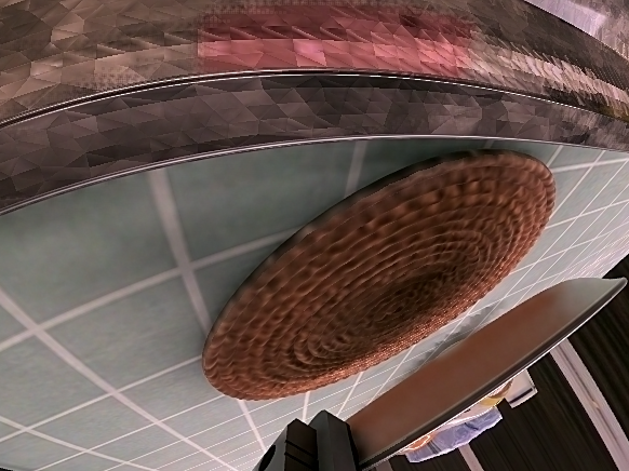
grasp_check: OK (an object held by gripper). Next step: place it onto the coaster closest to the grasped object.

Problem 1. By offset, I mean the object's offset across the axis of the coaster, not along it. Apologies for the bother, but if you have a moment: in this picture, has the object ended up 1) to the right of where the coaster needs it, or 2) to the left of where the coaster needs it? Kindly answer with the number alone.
2

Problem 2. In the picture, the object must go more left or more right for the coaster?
More right

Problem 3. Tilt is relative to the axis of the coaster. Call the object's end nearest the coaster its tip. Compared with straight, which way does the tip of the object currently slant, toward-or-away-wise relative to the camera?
Toward the camera

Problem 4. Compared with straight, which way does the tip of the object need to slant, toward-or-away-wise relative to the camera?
Away from the camera

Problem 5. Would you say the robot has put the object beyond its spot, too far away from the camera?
No

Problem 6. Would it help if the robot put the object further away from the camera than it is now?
Yes

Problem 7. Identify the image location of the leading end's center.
(437, 375)

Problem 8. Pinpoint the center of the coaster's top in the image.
(401, 308)

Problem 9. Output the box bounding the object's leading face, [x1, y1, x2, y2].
[296, 276, 565, 457]

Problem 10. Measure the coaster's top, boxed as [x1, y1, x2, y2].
[206, 157, 556, 402]

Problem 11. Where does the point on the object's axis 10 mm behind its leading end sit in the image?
(452, 399)

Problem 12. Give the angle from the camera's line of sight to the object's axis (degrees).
86

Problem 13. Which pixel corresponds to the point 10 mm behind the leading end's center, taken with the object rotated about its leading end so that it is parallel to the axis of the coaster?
(451, 400)

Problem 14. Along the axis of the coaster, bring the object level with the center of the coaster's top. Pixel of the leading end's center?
(392, 300)
